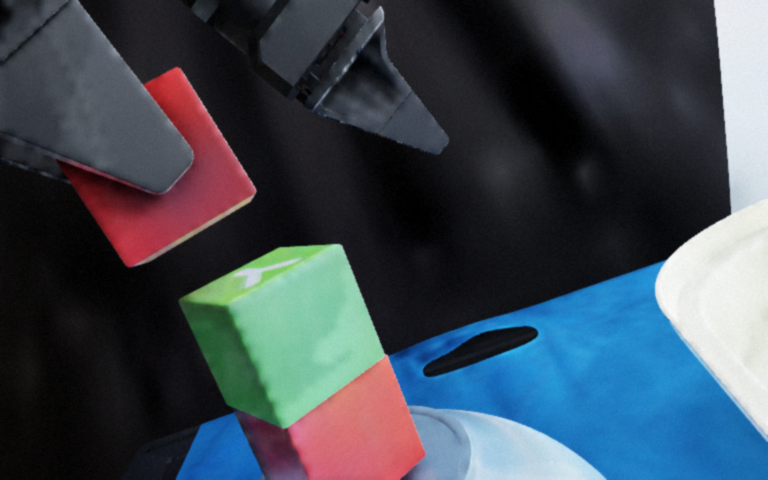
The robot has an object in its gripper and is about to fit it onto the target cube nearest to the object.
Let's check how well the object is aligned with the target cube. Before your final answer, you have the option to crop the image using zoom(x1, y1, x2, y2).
zoom(60, 70, 470, 480)
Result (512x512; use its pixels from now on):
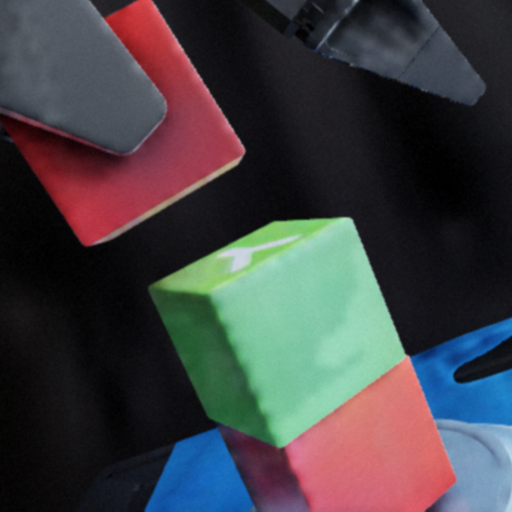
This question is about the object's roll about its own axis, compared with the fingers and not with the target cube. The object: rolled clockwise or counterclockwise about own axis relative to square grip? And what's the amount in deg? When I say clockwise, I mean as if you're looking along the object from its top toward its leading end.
clockwise, 6 degrees
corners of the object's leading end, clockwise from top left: [84, 249], [247, 152], [240, 163], [108, 241]
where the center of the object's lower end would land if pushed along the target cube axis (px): [202, 267]
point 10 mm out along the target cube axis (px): [225, 201]
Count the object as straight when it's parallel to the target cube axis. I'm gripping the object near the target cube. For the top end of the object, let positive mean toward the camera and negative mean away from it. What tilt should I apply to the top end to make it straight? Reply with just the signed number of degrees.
8
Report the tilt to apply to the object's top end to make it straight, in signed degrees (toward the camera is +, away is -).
+8°
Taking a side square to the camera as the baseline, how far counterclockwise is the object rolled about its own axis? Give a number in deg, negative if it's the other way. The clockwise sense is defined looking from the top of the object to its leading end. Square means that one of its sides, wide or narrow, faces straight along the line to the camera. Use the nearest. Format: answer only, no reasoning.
-2
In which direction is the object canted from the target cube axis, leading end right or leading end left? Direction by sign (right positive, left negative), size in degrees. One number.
9
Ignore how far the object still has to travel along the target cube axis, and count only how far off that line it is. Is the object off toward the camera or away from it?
away
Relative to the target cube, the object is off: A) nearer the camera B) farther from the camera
B
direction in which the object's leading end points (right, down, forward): [0.51, 0.85, 0.13]
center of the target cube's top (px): [246, 251]
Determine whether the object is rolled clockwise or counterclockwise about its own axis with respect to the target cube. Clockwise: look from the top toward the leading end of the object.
clockwise
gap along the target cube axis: 13.4 mm
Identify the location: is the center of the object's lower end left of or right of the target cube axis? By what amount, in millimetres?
left, 8.4 mm
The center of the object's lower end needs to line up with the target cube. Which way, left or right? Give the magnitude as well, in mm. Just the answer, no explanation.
right, 8.4 mm
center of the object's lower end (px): [172, 200]
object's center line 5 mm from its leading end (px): [156, 176]
